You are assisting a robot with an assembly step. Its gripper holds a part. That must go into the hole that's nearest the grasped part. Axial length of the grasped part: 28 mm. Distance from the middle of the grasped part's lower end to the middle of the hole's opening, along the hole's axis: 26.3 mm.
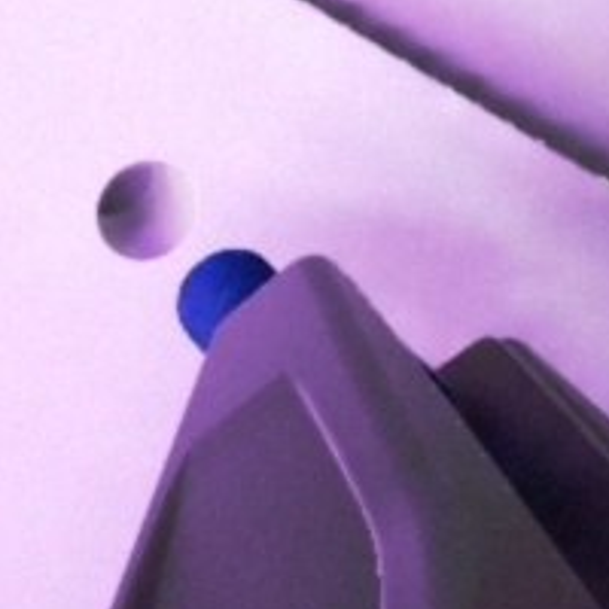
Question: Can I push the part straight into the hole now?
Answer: No. Move the part 1.5 mm right and 1.3 mm down in the image. Then push it straight in.
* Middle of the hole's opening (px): (148, 210)
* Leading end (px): (226, 297)
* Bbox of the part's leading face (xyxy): [174, 246, 276, 347]
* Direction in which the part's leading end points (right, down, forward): [-0.34, -0.17, 0.93]
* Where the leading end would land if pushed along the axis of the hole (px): (131, 198)
